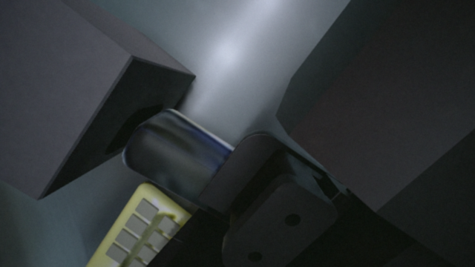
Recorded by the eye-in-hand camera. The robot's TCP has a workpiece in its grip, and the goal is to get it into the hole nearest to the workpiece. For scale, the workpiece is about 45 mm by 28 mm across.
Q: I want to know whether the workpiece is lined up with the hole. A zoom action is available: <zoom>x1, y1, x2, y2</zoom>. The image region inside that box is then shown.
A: <zoom>80, 60, 240, 220</zoom>
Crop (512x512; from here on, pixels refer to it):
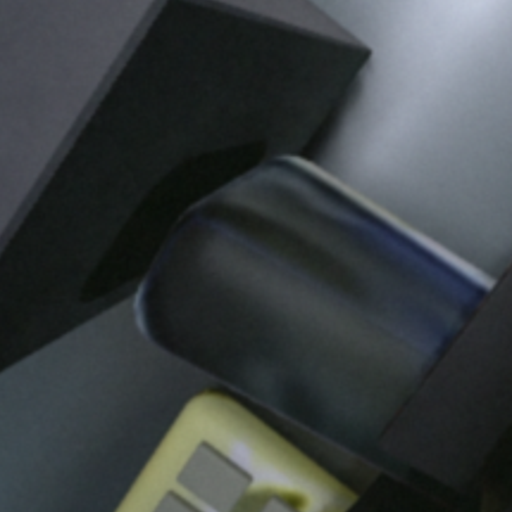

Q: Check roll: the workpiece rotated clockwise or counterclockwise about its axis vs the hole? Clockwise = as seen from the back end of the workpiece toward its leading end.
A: Counterclockwise

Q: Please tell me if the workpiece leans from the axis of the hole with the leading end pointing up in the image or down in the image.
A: Down

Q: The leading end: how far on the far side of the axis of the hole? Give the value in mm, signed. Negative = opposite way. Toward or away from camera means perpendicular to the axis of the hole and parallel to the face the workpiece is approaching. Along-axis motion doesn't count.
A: -0.1

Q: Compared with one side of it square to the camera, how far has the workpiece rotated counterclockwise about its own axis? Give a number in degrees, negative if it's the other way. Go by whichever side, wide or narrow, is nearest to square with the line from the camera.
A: 30
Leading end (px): x=204, y=220
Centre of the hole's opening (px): x=188, y=211
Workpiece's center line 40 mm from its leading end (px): x=397, y=335
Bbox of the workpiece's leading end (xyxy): [118, 150, 271, 311]
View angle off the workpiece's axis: 78 deg
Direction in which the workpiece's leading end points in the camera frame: [-0.82, -0.54, -0.18]
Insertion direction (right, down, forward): [-0.78, -0.60, -0.16]
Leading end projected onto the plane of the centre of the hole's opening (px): x=189, y=209
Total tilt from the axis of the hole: 4 deg
